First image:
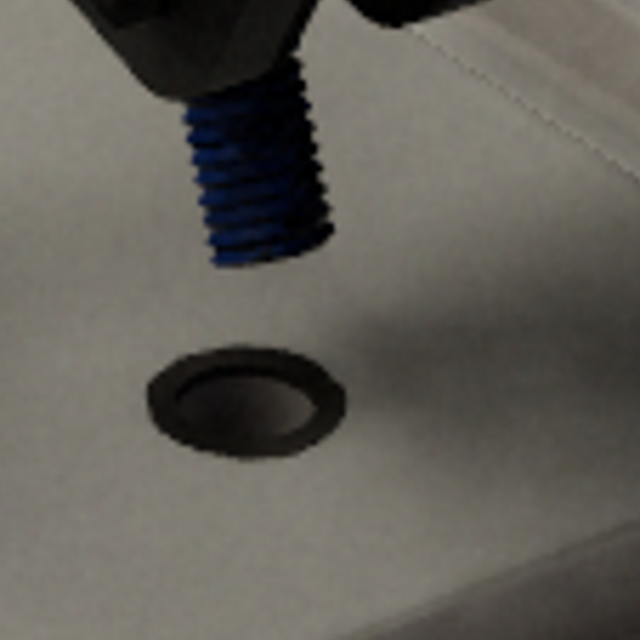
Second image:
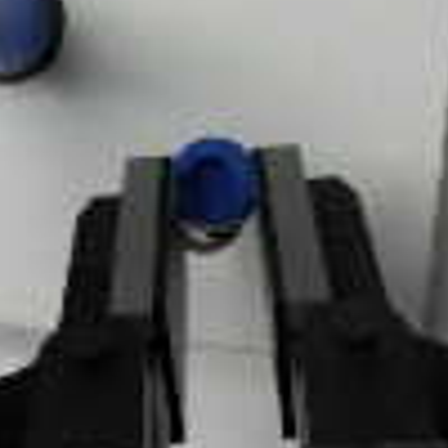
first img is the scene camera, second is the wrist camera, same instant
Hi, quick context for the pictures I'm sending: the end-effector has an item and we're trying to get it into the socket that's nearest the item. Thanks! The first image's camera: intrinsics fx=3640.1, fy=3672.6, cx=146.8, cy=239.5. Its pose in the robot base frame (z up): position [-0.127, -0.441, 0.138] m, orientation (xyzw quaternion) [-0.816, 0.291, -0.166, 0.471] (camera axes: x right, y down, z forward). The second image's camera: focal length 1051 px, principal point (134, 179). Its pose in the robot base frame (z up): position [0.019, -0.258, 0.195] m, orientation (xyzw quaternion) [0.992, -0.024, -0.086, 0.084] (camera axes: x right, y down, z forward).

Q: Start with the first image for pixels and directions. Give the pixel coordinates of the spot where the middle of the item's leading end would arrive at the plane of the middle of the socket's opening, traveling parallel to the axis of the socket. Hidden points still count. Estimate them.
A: (271, 367)
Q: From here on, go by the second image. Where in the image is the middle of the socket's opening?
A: (204, 218)
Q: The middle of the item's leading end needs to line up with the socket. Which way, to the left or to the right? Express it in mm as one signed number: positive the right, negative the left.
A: -4
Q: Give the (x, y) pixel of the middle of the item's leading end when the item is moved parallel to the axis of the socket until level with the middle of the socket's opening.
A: (225, 207)
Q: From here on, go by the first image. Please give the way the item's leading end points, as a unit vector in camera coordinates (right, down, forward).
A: [0.20, 0.96, 0.17]
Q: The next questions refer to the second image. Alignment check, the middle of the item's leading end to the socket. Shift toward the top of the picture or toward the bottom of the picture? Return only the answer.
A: Down
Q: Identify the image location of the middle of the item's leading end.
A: (221, 217)
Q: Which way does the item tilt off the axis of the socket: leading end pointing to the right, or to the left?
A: Left
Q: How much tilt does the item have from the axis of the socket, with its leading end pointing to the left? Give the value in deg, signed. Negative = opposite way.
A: 2.0
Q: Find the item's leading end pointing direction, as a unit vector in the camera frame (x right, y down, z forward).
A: [0.12, 0.22, 0.97]
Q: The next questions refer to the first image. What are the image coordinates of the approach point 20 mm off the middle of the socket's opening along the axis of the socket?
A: (249, 117)
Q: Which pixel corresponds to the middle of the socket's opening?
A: (245, 401)
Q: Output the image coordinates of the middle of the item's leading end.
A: (273, 250)
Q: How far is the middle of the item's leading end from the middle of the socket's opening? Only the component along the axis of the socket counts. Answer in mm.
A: 9 mm
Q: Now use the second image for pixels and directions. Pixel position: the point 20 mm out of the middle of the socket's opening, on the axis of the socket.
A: (191, 244)
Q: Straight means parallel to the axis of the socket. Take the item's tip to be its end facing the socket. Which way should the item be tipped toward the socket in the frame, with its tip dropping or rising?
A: rising
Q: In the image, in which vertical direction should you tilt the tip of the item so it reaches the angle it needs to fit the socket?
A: Up
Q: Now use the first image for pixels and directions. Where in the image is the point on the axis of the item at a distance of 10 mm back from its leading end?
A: (242, 93)
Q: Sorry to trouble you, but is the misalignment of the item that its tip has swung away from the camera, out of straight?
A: No
